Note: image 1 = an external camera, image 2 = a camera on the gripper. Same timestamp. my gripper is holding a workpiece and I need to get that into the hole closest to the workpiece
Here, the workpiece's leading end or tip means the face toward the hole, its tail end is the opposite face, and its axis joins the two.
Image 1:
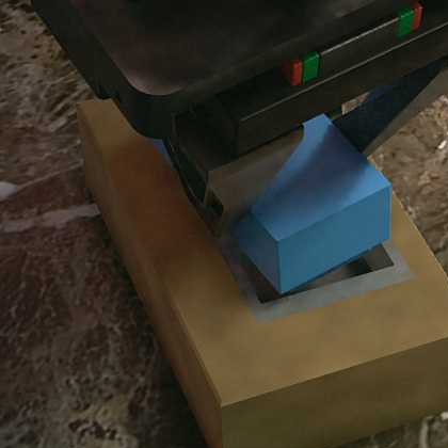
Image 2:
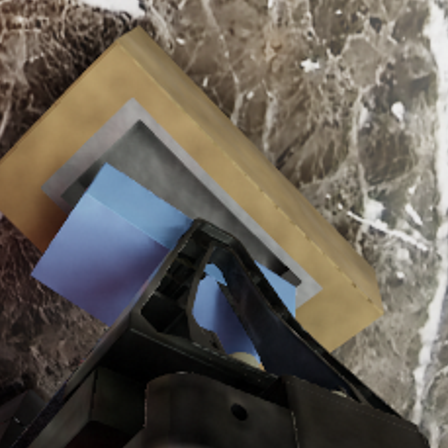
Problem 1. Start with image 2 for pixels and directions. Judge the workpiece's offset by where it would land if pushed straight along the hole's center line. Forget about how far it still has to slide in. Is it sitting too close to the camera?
No
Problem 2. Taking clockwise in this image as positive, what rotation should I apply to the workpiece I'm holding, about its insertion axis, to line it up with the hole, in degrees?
+11.0°
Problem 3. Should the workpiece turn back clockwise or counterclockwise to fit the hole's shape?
clockwise
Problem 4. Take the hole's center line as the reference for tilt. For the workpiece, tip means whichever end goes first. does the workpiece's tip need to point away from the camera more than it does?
yes
